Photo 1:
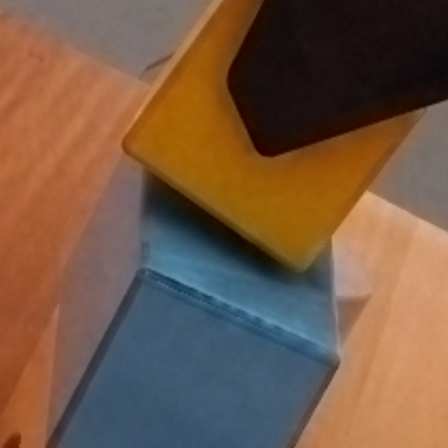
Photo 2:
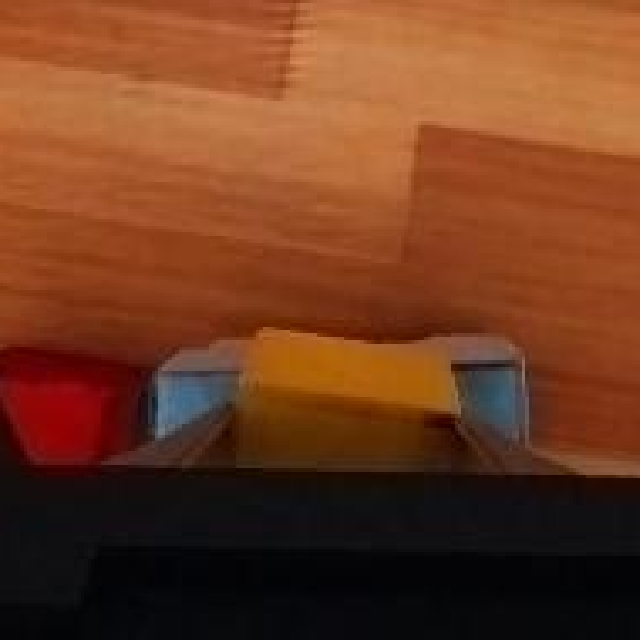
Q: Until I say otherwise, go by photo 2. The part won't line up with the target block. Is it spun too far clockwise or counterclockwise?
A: It's spun 9° too far clockwise.
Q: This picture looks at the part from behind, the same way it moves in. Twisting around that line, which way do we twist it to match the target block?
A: Counterclockwise.
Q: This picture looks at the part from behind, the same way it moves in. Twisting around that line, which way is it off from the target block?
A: Clockwise.
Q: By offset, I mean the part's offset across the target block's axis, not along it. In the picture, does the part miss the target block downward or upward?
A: It misses upward in the picture.
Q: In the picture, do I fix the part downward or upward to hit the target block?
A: Fix it downward in the picture.
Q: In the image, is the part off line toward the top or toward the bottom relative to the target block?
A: Toward the top
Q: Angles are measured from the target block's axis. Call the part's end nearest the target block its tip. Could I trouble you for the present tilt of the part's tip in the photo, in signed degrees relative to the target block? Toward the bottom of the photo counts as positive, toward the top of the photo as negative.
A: -8°
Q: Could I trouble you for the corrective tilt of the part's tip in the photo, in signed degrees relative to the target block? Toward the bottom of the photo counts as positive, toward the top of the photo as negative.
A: +8°
